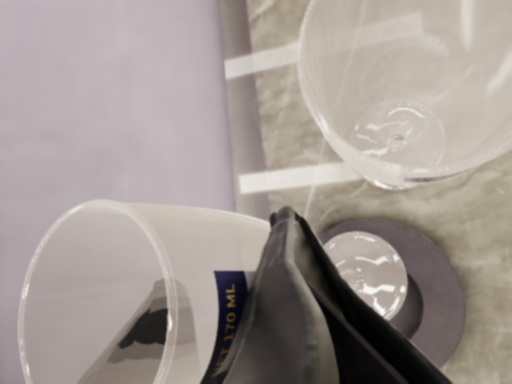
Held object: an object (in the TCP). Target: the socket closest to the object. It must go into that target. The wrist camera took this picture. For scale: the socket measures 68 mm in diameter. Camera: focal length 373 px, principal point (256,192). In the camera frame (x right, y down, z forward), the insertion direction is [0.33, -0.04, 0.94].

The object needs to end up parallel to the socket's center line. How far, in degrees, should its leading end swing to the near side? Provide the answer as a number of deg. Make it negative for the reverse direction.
+10
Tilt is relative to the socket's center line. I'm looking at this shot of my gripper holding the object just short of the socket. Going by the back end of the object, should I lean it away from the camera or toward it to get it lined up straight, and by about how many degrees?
Away from the camera, 10°
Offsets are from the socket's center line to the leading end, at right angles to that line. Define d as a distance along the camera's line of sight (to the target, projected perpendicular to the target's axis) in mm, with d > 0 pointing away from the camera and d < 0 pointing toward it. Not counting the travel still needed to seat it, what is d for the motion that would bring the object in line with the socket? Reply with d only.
17.7
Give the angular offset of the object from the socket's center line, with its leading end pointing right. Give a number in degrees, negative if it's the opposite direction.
+12
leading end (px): (357,278)
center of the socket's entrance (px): (372,303)
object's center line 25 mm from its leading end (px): (347,279)
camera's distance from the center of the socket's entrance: 29.4 cm
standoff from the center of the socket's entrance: 8.7 mm
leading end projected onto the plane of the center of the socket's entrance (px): (358,275)
